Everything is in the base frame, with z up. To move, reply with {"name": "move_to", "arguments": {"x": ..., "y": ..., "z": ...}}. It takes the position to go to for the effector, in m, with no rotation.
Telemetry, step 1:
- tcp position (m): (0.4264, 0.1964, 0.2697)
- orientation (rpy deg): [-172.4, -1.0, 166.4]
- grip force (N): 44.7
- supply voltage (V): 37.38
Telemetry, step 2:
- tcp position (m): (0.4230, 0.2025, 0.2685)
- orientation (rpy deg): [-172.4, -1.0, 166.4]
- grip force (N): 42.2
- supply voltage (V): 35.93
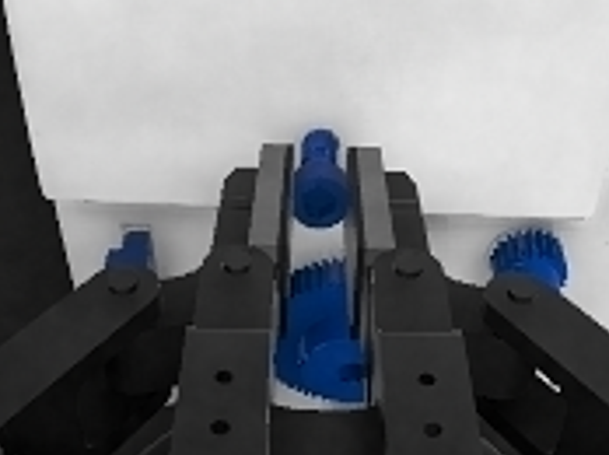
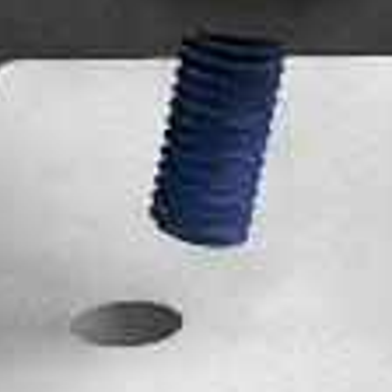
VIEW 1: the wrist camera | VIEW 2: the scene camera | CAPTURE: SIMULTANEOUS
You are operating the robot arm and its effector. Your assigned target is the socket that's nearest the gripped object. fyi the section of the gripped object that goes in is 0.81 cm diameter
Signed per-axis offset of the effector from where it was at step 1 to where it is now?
(-0.0034, 0.0061, -0.0012)

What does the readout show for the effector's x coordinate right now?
0.4230 m

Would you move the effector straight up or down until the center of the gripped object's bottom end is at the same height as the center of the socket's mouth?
{"name": "move_to", "arguments": {"x": 0.4230, "y": 0.2025, "z": 0.2603}}

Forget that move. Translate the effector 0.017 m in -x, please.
{"name": "move_to", "arguments": {"x": 0.4060, "y": 0.2025, "z": 0.2685}}
